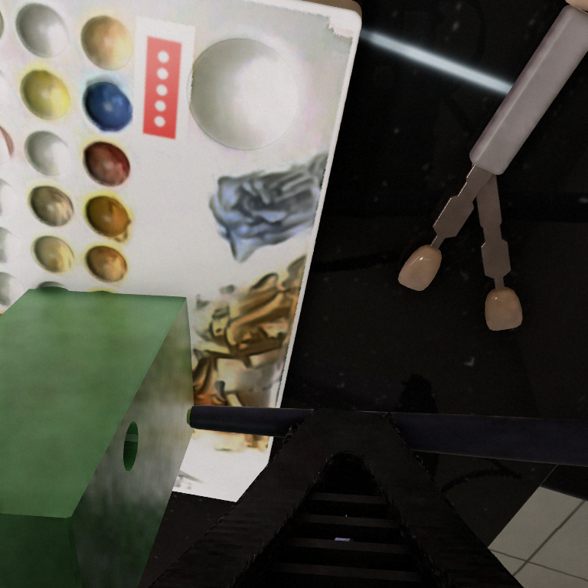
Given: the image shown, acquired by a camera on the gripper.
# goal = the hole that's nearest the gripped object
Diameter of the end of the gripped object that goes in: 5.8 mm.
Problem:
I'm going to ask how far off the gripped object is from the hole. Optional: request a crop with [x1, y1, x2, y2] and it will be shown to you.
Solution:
[110, 310, 380, 580]
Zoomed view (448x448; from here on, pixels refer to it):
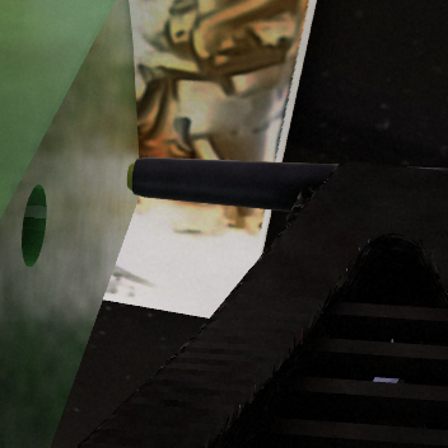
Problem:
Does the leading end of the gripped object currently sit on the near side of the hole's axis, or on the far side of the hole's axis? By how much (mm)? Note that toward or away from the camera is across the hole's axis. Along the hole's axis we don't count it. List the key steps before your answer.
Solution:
Leading end at [129, 176], hole at [34, 225]
Gap along the axis ≈ 9.1 mm
Pushed straight in, it lands at [57, 171]
Its miss has a component of 17.1 px to the far side
Scale that way ≈ 2.28 px/mm
Offset = 17.1 / 2.28 = 7.5 mm
So: 7.5 mm to the far side
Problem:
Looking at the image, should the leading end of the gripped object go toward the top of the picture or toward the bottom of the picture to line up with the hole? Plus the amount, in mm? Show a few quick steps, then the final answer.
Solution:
Leading end at [129, 176], hole at [34, 225]
Gap along the axis ≈ 9.1 mm
Pushed straight in, it lands at [57, 171]
Its miss has a component of 55.4 px toward the top of the picture
Scale that way ≈ 8.46 px/mm
Offset = 55.4 / 8.46 = 6.5 mm
So: 6.5 mm down
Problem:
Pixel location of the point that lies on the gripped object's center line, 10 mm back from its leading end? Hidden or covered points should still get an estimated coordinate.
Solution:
[209, 181]
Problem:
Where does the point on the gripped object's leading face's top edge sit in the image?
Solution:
[131, 157]
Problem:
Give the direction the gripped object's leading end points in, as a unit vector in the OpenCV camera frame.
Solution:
[-1.00, -0.05, 0.07]
